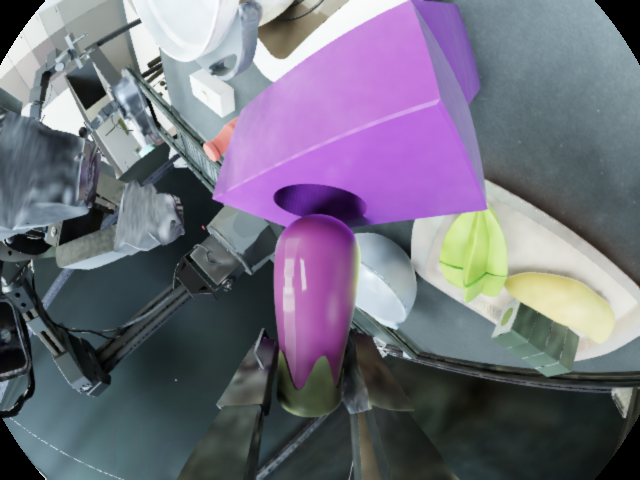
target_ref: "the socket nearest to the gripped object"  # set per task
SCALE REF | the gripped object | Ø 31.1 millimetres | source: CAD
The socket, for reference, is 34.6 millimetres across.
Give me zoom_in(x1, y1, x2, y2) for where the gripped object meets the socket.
zoom_in(160, 100, 530, 470)
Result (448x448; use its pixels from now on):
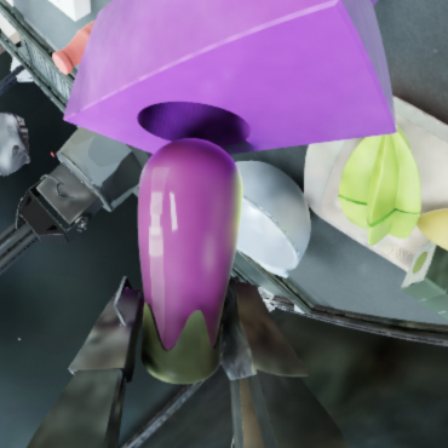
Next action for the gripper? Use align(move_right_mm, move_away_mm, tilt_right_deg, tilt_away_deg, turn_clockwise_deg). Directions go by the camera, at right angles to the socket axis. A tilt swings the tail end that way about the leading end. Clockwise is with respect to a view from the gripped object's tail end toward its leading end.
align(-0.5, -4.4, -4, 0, 0)
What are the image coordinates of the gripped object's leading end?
[193, 141]
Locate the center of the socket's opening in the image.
[193, 127]
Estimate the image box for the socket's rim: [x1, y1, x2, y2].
[137, 101, 250, 146]
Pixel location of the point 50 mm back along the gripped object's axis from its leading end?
[184, 304]
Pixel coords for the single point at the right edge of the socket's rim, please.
[249, 135]
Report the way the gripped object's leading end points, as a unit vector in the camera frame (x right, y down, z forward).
[0.06, -0.97, 0.24]
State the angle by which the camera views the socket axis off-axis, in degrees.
69°
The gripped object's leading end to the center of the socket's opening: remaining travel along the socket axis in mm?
3 mm
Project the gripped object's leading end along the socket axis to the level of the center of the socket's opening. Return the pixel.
[194, 132]
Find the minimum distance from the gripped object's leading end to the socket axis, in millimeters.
4 mm
